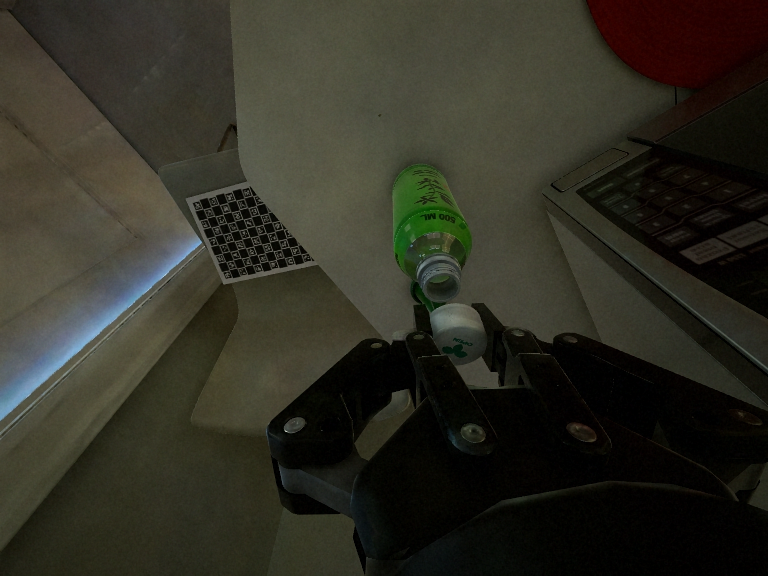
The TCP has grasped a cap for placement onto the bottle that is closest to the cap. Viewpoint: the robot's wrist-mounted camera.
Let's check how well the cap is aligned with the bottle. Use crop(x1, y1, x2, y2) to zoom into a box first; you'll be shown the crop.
crop(380, 210, 560, 390)
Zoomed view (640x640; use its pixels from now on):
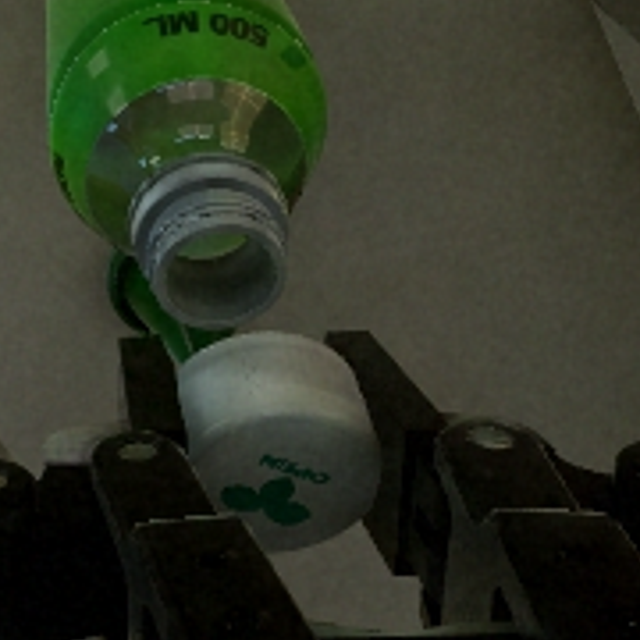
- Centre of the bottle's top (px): (220, 279)
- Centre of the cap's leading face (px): (256, 403)
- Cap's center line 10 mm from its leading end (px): (268, 451)
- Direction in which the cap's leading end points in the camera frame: [0.02, -0.59, 0.81]
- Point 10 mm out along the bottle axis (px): (228, 312)
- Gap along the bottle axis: 43.2 mm
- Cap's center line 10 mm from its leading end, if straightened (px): (268, 451)
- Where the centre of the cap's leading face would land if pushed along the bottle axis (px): (218, 242)
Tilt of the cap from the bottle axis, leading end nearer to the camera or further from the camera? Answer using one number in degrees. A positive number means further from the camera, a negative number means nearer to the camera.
0
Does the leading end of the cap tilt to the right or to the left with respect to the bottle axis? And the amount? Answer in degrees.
0°
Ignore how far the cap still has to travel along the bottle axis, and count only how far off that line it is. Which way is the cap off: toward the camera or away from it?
Toward the camera, 8.6 mm.
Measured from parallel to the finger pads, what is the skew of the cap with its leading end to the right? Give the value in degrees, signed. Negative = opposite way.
0
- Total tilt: 0°
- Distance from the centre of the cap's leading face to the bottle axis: 8.6 mm
